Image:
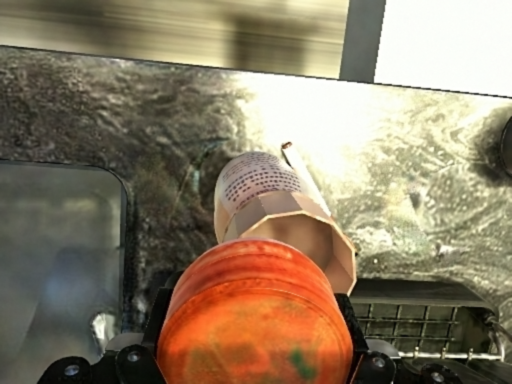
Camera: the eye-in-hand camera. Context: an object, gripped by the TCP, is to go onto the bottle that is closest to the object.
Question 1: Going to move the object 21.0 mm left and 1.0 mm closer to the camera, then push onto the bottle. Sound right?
Not yet. That move goes the wrong way. Swing the object's back end 6° right and 7° closer to the camera, pivoting on its leading end. Shift the object 21.0 mm right and 1.0 mm closer to the camera. Then push it straight on.

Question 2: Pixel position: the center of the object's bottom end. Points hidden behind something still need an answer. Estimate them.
[252, 302]

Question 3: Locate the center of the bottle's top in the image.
[291, 274]

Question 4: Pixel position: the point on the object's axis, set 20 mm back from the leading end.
[253, 333]

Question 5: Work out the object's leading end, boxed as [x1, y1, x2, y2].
[178, 236, 325, 359]

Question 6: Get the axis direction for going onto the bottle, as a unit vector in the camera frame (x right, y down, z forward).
[-0.10, -0.24, 0.97]

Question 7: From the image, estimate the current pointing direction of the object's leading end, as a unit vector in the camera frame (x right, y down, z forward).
[-0.03, -0.37, 0.93]

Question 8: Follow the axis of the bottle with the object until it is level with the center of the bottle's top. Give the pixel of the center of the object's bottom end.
[249, 289]

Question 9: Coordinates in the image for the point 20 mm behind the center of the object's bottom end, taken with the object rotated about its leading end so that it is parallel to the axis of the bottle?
[256, 327]
